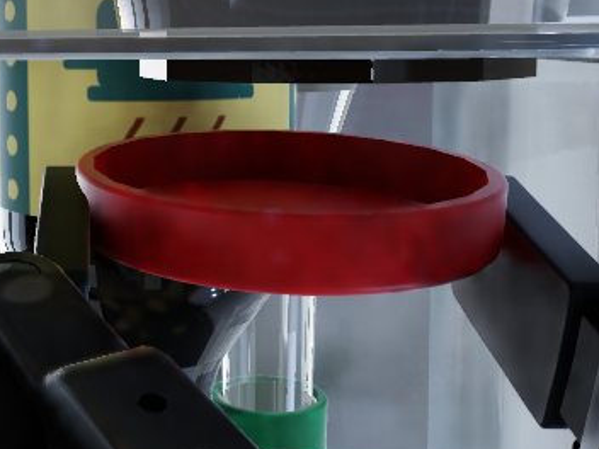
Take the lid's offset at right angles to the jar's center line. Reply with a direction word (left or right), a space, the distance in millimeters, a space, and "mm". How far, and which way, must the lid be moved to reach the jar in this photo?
right 6.9 mm
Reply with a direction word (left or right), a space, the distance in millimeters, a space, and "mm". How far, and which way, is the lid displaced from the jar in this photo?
left 6.9 mm
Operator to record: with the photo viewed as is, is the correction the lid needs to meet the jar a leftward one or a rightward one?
Rightward
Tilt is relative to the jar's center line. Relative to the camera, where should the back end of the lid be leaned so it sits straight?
Toward the camera
